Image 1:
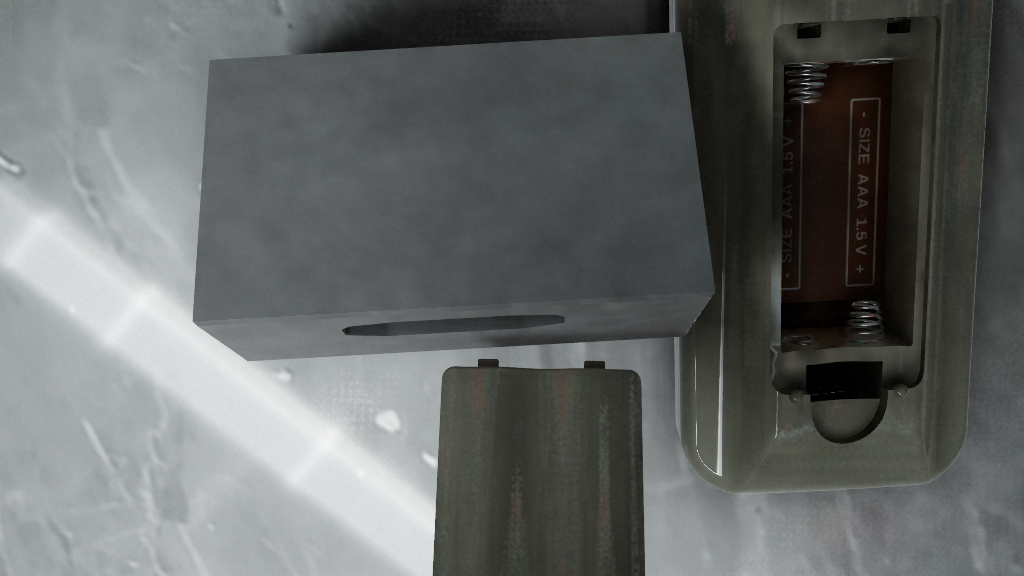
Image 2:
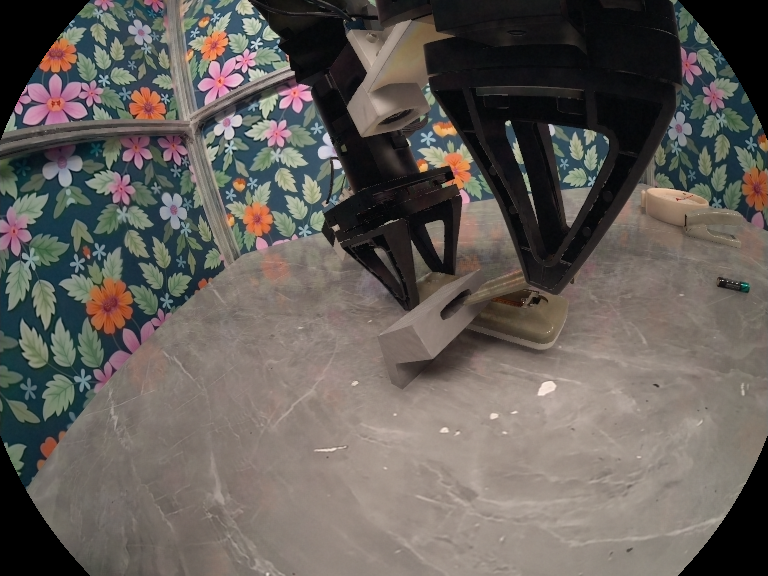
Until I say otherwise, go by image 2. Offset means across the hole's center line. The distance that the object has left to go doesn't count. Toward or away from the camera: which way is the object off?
Away from the camera

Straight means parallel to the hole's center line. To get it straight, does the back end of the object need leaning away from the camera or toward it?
Away from the camera

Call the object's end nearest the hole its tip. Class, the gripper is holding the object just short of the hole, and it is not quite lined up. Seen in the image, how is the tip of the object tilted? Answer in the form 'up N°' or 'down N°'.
up 2°

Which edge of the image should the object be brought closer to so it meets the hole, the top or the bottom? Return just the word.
bottom

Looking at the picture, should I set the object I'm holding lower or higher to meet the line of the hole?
lower
